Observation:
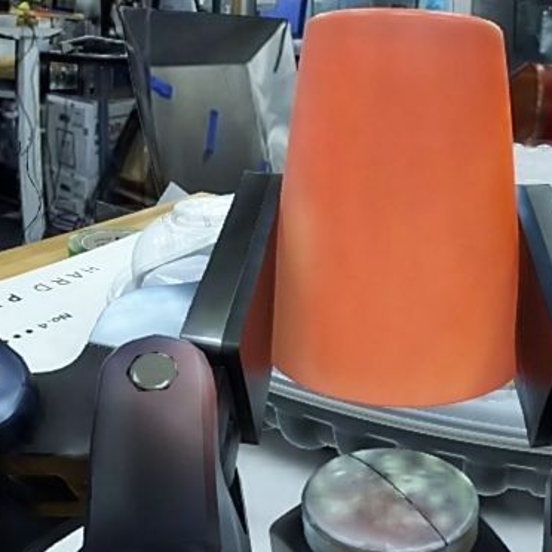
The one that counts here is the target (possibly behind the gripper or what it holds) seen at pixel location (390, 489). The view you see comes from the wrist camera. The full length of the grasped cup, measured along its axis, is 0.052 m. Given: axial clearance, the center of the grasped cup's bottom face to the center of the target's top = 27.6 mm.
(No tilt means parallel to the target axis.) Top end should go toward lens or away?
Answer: toward
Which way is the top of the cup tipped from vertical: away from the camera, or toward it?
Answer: away
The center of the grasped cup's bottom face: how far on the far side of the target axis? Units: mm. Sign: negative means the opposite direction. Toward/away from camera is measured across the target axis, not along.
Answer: 3.9
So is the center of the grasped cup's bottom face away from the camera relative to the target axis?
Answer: yes
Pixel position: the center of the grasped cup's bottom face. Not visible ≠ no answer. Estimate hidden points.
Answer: (393, 351)
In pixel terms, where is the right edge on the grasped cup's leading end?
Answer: (521, 351)
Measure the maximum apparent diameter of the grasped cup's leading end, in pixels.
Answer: 258 px
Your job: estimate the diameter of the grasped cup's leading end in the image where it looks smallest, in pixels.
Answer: 101 px
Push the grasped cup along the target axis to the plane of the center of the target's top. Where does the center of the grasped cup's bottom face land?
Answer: (390, 475)
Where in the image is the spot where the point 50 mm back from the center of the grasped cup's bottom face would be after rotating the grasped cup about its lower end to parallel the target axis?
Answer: (403, 36)
